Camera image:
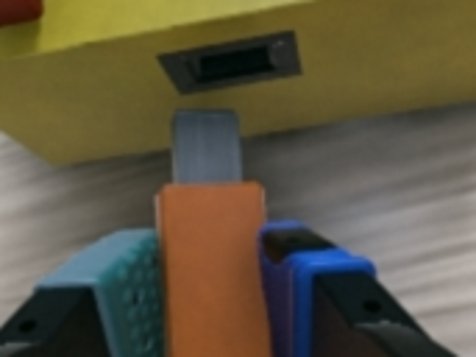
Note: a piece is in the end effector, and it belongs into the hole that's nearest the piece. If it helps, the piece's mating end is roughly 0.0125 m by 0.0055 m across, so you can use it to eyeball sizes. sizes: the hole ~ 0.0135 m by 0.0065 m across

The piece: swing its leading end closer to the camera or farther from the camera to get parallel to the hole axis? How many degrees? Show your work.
If it were straight, the piece would be seen about 64° from end-on
It's seen about 77° from end-on
Its back end leans 77 - 64 = 13° farther from the camera, so its leading end points closer to the camera
So: Farther, 13°
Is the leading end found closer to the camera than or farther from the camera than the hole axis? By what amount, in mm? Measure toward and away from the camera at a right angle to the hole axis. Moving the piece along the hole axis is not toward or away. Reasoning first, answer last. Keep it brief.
Leading end at (203, 111), hole at (232, 65)
Gap along the axis ≈ 4.6 mm
Pushed straight in, it lands at (201, 89)
Its miss has a component of 21.8 px farther from the camera
Scale that way ≈ 2.79 px/mm
Offset = 21.8 / 2.79 = 7.8 mm
So: Farther, 7.8 mm
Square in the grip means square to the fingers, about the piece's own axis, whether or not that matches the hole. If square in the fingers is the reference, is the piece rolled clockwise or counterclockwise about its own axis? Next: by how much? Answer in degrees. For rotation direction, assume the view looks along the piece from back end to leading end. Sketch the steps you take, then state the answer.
Across its leading end, its midline runs from (170, 111) to (235, 111)
Square in the fingers, that would run from (170, 113) to (236, 109)
So it's rolled about 14° clockwise
So: Clockwise, 14°
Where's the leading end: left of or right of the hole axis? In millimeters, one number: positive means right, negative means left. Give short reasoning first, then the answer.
Leading end at (203, 111), hole at (232, 65)
Gap along the axis ≈ 4.6 mm
Pushed straight in, it lands at (201, 89)
Its miss has a component of 32.2 px left
Scale that way ≈ 5.39 px/mm
Offset = 32.2 / 5.39 = 6.0 mm
So: -6.0
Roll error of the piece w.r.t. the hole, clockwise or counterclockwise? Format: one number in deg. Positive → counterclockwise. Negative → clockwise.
-23
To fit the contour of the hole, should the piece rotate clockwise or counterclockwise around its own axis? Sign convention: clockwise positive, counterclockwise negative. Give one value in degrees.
-23
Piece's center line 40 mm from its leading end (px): (216, 320)
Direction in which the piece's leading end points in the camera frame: [-0.06, -1.00, -0.05]
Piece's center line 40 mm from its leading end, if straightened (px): (219, 320)
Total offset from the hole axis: 9.8 mm
